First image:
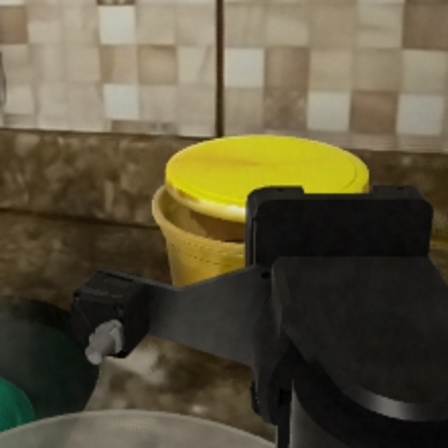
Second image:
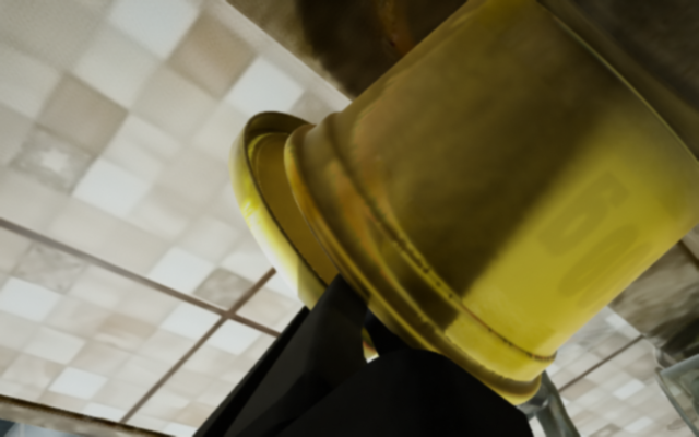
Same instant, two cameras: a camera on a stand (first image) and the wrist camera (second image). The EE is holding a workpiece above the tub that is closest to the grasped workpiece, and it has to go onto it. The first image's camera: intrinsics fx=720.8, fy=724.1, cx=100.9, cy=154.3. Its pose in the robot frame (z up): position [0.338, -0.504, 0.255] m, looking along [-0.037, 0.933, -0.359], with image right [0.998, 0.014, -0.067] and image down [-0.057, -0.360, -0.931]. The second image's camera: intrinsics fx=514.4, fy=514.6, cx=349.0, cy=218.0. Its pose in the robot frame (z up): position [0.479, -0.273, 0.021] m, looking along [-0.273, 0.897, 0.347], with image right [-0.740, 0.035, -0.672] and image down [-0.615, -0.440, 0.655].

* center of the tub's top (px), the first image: [249, 200]
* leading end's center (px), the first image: [264, 181]
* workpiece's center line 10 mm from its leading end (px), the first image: [264, 165]
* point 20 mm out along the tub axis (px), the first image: [249, 168]
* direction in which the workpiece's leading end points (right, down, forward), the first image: [0.06, 0.94, 0.35]
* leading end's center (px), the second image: [378, 229]
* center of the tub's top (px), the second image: [414, 252]
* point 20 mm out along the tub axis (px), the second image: [373, 288]
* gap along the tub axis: 6.2 mm
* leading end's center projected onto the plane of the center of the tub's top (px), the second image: [390, 217]
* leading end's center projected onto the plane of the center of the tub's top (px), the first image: [263, 190]
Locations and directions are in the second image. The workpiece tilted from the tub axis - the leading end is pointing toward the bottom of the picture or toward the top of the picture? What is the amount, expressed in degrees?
down, 1°
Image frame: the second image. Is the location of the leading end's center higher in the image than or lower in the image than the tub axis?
higher
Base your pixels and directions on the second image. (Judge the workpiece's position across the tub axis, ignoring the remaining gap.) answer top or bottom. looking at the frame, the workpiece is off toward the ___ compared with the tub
top
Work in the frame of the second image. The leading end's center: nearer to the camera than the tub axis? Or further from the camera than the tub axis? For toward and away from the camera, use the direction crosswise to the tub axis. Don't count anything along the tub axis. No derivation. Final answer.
further
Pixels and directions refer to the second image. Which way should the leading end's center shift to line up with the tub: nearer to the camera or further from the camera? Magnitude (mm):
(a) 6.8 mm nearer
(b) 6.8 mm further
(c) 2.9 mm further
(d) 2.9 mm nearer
a
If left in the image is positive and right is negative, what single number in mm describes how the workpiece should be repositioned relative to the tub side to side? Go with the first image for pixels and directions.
+8.3 mm
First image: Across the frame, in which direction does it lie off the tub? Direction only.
right
